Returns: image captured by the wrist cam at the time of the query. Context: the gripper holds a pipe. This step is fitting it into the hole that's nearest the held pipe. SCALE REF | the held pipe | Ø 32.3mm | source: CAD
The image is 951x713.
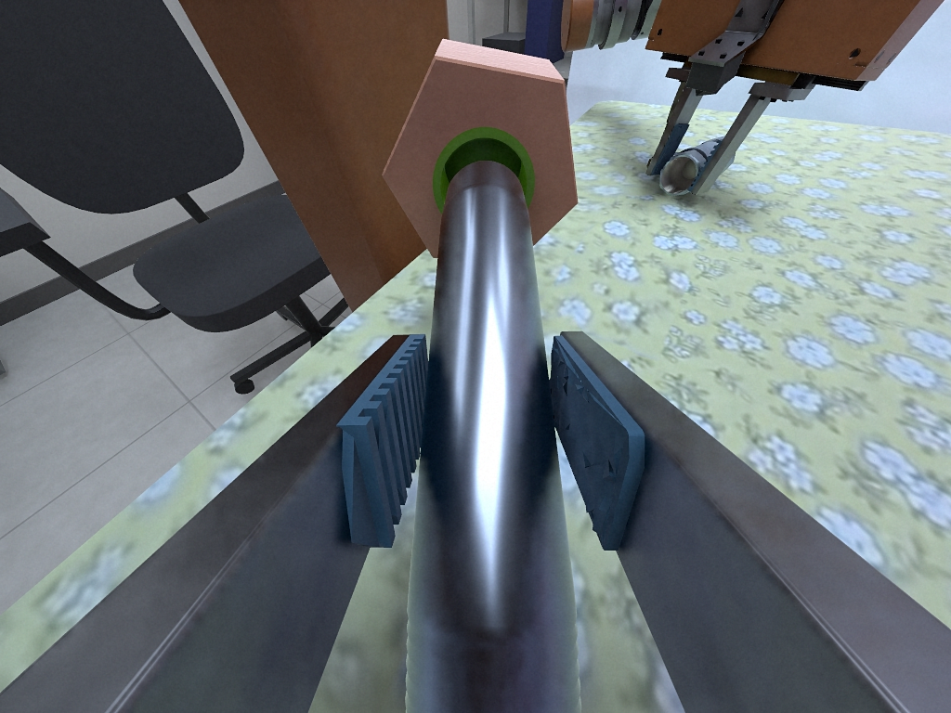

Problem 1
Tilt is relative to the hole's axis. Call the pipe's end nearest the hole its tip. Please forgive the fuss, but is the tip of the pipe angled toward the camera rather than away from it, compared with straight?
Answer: Yes
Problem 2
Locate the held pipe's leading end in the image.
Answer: x=484, y=198
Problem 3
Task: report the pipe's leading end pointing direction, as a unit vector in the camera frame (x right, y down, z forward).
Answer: [0.00, -0.90, 0.44]
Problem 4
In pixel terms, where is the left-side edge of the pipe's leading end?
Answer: x=447, y=200
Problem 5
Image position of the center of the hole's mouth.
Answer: x=483, y=190
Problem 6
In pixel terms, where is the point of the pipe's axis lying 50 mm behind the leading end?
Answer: x=486, y=301
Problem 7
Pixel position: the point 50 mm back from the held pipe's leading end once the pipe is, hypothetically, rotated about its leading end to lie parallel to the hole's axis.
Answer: x=487, y=282
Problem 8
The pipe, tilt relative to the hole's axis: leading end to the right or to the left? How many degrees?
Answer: Right, 1°
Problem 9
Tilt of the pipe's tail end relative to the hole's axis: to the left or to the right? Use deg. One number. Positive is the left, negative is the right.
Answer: 1
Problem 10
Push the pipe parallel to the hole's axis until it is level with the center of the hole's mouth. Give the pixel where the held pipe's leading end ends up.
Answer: x=484, y=185
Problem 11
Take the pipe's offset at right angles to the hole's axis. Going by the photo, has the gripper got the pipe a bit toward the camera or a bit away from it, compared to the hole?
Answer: A bit toward the camera, 1.9 mm.
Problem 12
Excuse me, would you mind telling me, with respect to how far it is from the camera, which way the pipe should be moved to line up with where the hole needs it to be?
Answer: Farther from the camera
